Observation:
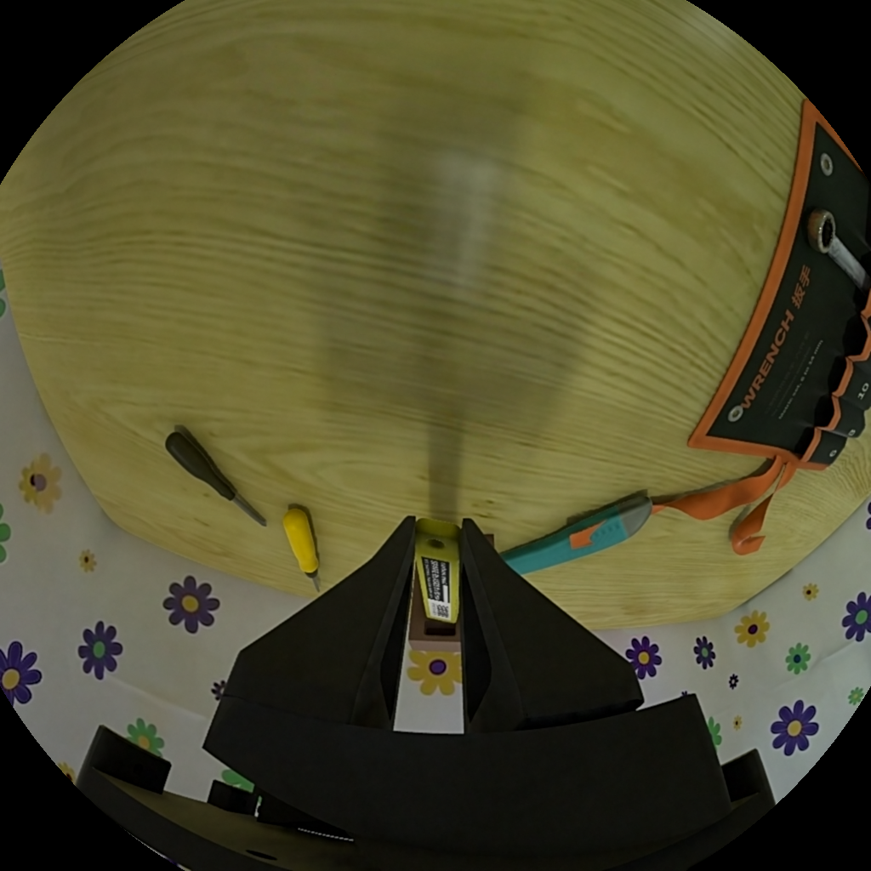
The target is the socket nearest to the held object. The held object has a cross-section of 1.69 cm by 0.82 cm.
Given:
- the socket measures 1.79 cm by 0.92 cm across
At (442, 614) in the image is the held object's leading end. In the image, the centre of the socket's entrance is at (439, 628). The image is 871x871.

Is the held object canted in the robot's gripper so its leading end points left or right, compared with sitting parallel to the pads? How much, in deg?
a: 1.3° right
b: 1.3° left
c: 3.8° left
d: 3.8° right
d
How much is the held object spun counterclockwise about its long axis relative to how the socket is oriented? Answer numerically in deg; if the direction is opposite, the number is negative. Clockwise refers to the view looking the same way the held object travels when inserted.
-11.5
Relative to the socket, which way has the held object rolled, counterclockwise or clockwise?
clockwise
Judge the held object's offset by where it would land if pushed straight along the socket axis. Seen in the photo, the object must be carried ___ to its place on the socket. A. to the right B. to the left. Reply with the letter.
B
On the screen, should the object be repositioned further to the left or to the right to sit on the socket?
It should be repositioned further to the left.
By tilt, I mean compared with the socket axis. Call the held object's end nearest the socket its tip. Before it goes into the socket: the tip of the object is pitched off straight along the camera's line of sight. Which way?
Away from the lens
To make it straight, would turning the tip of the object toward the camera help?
Yes
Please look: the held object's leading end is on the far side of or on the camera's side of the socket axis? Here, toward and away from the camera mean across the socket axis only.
far side
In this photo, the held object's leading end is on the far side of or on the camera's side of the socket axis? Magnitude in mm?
7.6 mm to the far side
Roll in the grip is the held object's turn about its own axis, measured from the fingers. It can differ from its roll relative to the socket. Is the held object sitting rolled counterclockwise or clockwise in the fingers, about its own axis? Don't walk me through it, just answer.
clockwise
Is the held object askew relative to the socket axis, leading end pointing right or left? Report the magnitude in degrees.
0.3° left
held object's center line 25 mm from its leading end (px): (441, 601)
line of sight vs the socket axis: 17.1°
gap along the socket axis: 3.1 mm
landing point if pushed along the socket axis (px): (442, 616)
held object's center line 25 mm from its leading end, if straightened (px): (441, 598)
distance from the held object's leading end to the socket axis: 7.9 mm
